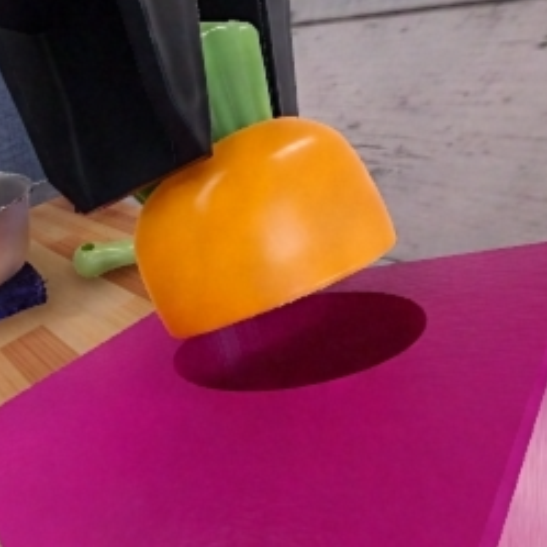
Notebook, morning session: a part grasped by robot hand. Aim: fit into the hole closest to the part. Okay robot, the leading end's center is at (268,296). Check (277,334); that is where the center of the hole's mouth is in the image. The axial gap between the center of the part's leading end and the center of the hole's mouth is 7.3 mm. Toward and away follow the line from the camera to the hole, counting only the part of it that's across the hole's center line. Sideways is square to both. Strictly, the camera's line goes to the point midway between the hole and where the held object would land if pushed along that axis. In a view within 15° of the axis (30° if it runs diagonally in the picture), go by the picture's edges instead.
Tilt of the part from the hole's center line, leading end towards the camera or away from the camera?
Towards

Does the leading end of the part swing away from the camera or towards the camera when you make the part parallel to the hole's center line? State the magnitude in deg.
Away, 10.9°

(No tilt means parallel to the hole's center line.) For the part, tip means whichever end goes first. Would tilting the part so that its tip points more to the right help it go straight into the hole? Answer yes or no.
no

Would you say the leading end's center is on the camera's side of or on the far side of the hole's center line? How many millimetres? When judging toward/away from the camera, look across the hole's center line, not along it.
Far side, 1 mm

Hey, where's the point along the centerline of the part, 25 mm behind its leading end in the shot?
(207,175)

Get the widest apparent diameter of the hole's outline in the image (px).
258 px

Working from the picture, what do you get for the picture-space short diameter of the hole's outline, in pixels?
89 px

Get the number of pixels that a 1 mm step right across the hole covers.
6.2

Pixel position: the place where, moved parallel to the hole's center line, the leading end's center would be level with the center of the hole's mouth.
(278,332)
